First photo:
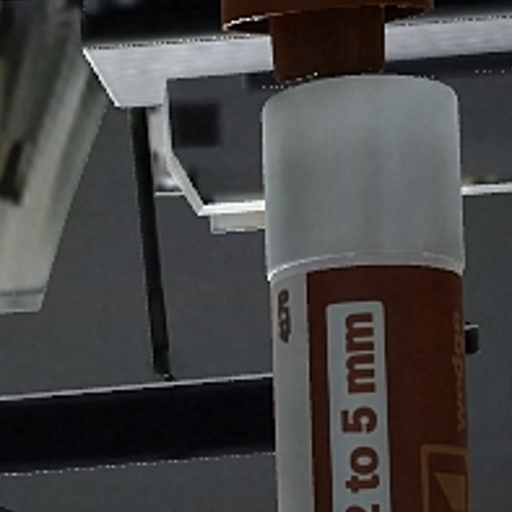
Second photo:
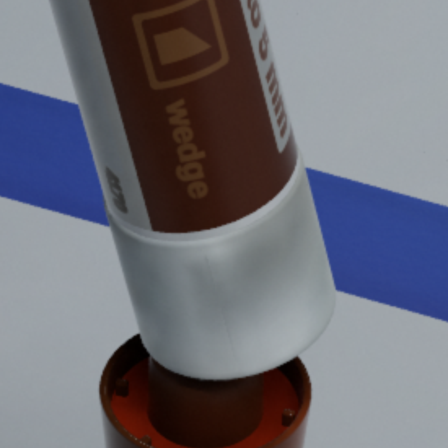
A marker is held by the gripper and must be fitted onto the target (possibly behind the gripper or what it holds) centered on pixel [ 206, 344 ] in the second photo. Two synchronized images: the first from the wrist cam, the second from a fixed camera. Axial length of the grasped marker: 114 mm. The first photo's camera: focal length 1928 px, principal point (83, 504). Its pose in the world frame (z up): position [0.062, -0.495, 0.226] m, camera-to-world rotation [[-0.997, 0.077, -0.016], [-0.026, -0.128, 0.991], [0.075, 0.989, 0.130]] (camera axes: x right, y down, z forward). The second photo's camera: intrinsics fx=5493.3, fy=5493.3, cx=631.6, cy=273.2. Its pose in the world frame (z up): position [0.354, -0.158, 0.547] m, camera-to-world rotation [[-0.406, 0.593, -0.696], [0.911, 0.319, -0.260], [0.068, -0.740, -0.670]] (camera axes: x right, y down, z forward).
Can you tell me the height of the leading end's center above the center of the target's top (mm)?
2.1
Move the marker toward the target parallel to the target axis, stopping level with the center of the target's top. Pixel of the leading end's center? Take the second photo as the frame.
(238, 332)
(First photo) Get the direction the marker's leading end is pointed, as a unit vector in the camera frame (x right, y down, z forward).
[-0.02, -1.00, 0.09]
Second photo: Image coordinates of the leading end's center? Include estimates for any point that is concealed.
(238, 315)
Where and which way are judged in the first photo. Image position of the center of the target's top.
(330, 80)
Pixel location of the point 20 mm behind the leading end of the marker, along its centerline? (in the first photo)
(366, 318)
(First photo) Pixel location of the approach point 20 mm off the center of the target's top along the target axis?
(342, 301)
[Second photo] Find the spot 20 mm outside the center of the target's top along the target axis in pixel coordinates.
(210, 175)
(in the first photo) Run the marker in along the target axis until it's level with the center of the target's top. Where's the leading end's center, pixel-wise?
(357, 80)
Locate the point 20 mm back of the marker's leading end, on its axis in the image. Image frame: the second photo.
(192, 141)
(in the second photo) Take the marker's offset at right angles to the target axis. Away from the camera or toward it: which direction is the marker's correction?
Toward the camera.
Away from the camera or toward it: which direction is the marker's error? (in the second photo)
Away from the camera.
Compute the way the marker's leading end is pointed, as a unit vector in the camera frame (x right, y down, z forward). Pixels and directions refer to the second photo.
[0.16, 0.76, 0.63]
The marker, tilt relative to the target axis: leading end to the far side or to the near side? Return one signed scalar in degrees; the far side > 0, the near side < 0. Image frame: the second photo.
-3
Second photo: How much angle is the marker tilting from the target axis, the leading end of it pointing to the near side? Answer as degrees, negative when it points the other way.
+3
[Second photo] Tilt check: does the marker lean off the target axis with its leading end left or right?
right
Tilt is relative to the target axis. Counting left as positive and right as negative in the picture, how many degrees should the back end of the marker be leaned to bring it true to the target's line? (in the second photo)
-13°
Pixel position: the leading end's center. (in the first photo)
(358, 103)
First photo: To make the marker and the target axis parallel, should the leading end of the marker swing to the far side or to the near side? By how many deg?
13° to the near side
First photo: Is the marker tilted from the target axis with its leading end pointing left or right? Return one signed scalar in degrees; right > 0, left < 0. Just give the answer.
+1
